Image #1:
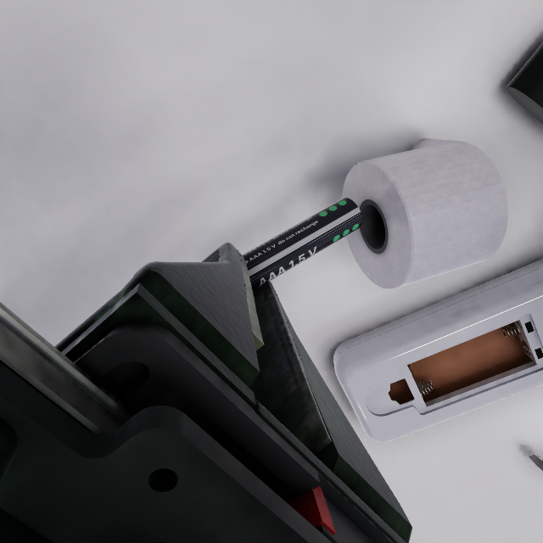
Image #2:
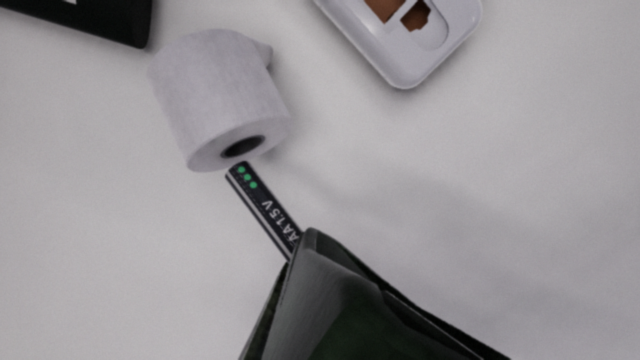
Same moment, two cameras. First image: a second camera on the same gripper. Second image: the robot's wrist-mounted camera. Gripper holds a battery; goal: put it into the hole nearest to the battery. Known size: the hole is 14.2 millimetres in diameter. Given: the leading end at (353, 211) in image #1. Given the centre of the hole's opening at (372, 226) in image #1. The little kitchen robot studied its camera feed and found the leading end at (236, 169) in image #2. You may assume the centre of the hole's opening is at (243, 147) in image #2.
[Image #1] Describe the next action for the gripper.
Tilt the battery's tail end 14° up in the image, pivoting on its leading end. Shift the battery 5.9 mm down in the image and 1.5 mm away from the camera. Then guide it straight in.
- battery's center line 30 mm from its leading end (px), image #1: (270, 259)
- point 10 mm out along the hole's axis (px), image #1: (343, 234)
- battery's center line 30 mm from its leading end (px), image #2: (286, 234)
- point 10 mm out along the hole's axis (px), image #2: (255, 171)
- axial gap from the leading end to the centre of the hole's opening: 5.8 mm
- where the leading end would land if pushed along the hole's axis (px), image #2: (229, 155)
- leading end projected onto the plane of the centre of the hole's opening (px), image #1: (370, 207)
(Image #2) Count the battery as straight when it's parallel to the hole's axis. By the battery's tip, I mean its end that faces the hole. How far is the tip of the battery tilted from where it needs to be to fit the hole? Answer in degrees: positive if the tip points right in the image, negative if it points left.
-11°
